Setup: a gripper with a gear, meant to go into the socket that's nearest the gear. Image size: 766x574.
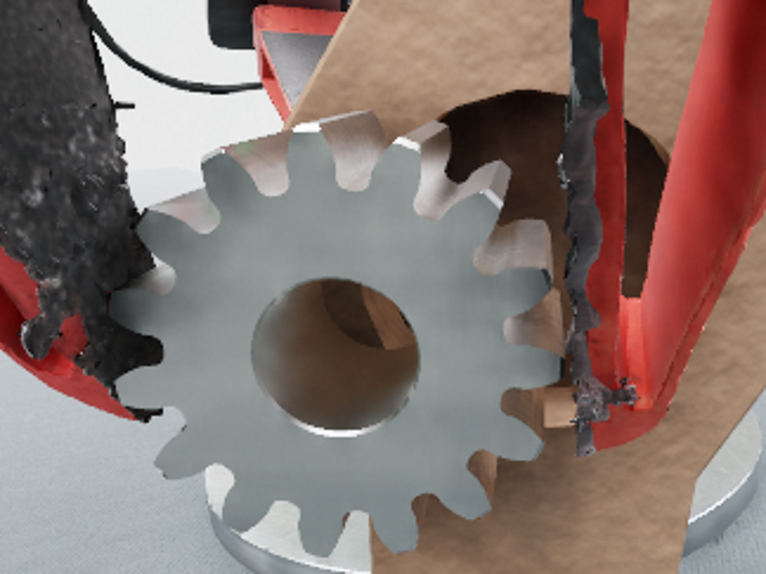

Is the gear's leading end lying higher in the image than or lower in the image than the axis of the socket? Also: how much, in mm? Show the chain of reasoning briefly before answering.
Leading end at [384, 289], socket at [533, 268]
Gap along the axis ≈ 3.1 mm
Pushed straight in, it lands at [388, 283]
Its miss has a component of 14.4 px toward the bottom of the picture
Scale that way ≈ 7.81 px/mm
Offset = 14.4 / 7.81 = 1.8 mm
Answer: Lower, 1.8 mm
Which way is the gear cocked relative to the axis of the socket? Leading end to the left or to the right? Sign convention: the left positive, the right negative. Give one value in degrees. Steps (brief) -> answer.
Leading end at [384, 289]
20 mm back along its center line: [349, 340]
If it were straight, that would be at [350, 339]
The difference has a component of 1.2 px to the left
At about 10.17 px/mm, that's 1.2 / 10.17 = 0.1 mm
Its rear end leans asin(0.1 / 20) = 0° that way
Answer: 0
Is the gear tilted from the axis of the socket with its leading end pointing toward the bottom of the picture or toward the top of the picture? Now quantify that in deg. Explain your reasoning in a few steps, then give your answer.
Leading end at [384, 289]
20 mm back along its center line: [349, 340]
If it were straight, that would be at [350, 339]
The difference has a component of 0.6 px toward the bottom of the picture
At about 9.67 px/mm, that's 0.6 / 9.67 = 0.1 mm
Its rear end leans asin(0.1 / 20) = 0° that way
Answer: 0°
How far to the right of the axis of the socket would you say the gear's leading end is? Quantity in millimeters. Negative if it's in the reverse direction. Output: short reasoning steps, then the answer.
Leading end at [384, 289], socket at [533, 268]
Gap along the axis ≈ 3.1 mm
Pushed straight in, it lands at [388, 283]
Its miss has a component of 145.2 px to the left
Scale that way ≈ 8.04 px/mm
Offset = 145.2 / 8.04 = 18.1 mm
Answer: -18.1
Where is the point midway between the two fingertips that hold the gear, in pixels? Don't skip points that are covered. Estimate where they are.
[364, 379]
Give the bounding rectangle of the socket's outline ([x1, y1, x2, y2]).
[360, 92, 704, 428]
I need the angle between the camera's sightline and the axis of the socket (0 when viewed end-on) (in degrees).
13°
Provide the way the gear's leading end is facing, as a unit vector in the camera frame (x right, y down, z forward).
[-0.01, -0.27, 0.96]
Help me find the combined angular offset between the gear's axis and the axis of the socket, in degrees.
0°
